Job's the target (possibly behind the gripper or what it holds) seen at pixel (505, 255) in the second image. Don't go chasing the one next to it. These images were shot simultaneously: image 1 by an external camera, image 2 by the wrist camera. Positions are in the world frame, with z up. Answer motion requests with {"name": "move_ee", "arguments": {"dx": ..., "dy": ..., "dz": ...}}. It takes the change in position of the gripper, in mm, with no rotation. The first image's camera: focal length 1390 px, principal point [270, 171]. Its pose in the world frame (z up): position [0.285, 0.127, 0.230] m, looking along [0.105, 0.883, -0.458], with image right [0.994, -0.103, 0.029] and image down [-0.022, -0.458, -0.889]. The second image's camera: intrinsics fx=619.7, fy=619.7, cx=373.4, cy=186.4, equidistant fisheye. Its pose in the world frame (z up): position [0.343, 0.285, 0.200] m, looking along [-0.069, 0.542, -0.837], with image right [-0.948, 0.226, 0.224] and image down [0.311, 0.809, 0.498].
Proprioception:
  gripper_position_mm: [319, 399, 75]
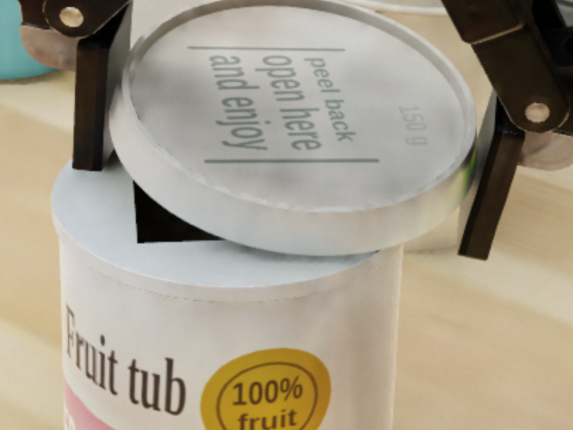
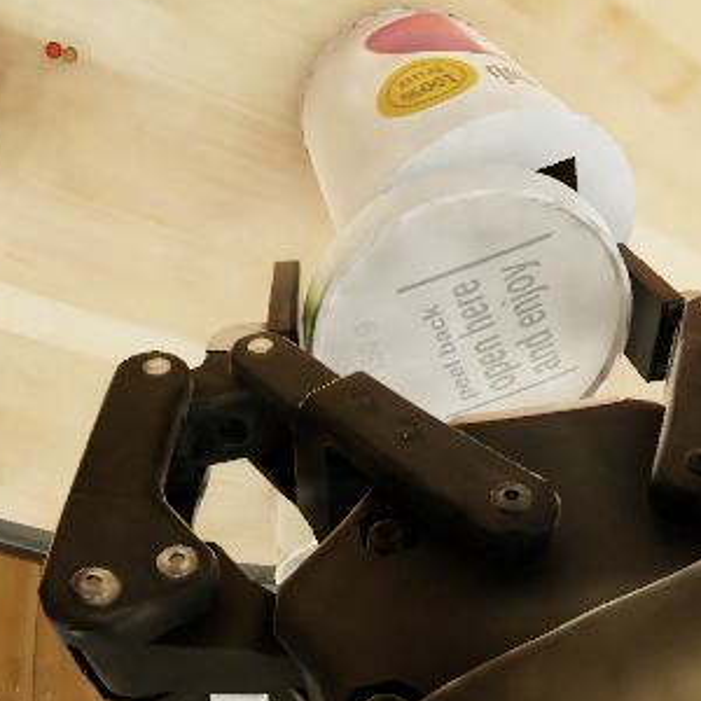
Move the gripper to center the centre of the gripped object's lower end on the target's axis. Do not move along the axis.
{"name": "move_ee", "arguments": {"dx": -14, "dy": -9, "dz": 0}}
